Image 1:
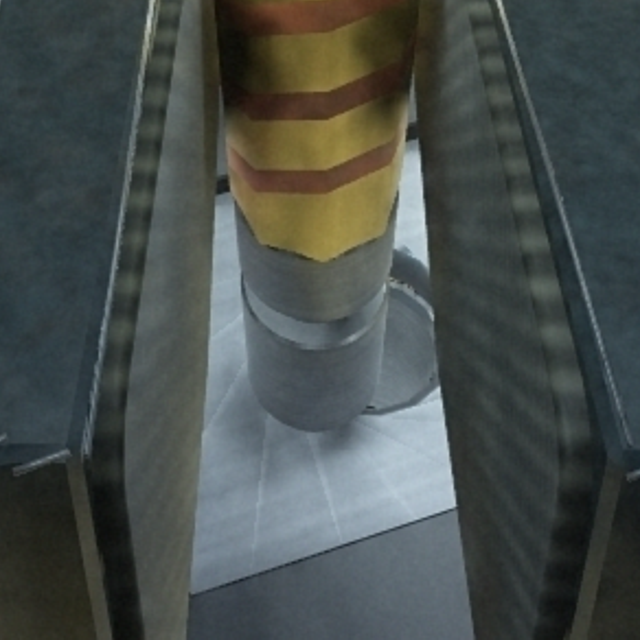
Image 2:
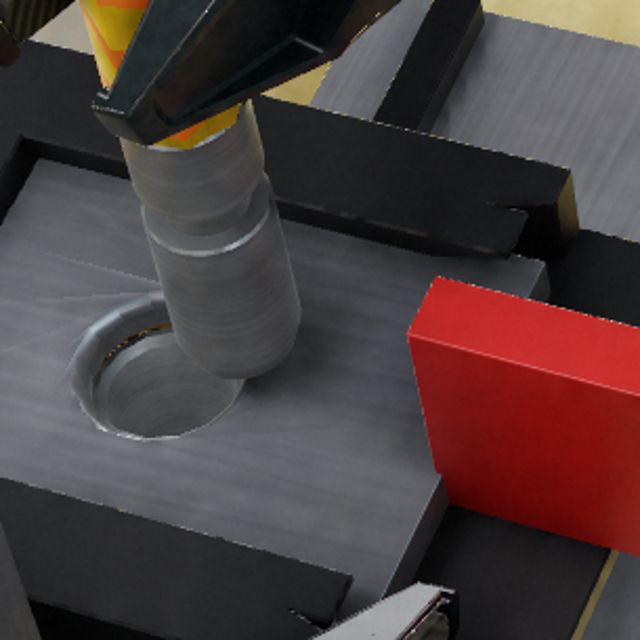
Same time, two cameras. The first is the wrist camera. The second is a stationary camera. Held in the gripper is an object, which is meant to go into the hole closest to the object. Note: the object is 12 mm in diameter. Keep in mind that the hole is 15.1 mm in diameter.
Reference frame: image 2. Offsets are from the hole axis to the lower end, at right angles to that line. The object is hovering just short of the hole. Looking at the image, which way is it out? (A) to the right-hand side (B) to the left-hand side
A
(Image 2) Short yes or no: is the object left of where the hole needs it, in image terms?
No
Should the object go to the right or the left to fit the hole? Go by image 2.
It should go to the left.
